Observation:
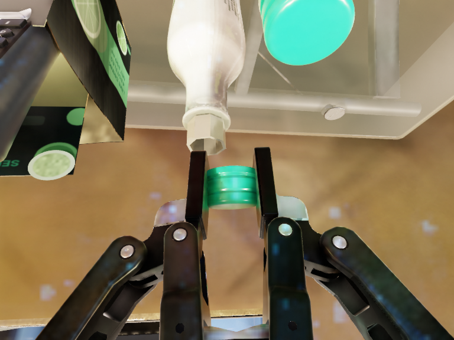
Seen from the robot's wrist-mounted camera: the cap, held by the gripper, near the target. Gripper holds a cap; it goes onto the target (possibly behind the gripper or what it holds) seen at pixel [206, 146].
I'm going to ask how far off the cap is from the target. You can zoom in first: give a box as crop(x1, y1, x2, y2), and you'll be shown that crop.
crop(150, 110, 310, 270)
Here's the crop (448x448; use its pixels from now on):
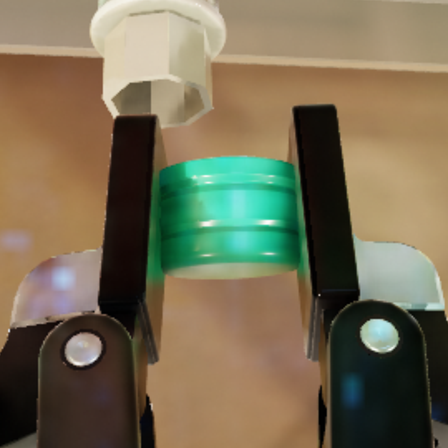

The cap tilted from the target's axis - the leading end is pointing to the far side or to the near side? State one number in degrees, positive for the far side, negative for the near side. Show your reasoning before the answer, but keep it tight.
Leading end at [227, 175]
10 mm back along its center line: [229, 232]
If it were straight, that would be at [229, 229]
The difference has a component of 3.8 px to the far side
At about 2.09 px/mm, that's 3.8 / 2.09 = 1.8 mm
Its rear end leans asin(1.8 / 10) = 10° that way, so its leading end points to the near side
Final answer: -10

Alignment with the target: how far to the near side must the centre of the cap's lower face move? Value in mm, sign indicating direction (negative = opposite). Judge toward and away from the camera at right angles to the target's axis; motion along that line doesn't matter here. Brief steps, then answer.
Leading end at [227, 175], target at [158, 103]
Gap along the axis ≈ 15.9 mm
Pushed straight on, it lands at [223, 96]
Its miss has a component of 6.1 px to the near side
Scale that way ≈ 2.77 px/mm
Offset = 6.1 / 2.77 = 2.2 mm
Final answer: -2.2

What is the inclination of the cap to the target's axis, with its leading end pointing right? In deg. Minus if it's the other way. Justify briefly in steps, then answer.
Leading end at [227, 175]
10 mm back along its center line: [229, 232]
If it were straight, that would be at [229, 229]
The difference has a component of 0.6 px right
At about 5.92 px/mm, that's 0.6 / 5.92 = 0.1 mm
Its rear end leans asin(0.1 / 10) = 1° that way, so its leading end points left
Final answer: -1

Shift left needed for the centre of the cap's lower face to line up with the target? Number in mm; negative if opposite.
12.1

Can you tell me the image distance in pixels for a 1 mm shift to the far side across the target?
2.7

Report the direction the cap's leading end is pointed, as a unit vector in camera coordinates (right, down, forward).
[-0.04, -0.97, 0.26]

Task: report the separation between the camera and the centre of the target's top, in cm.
14.0 cm
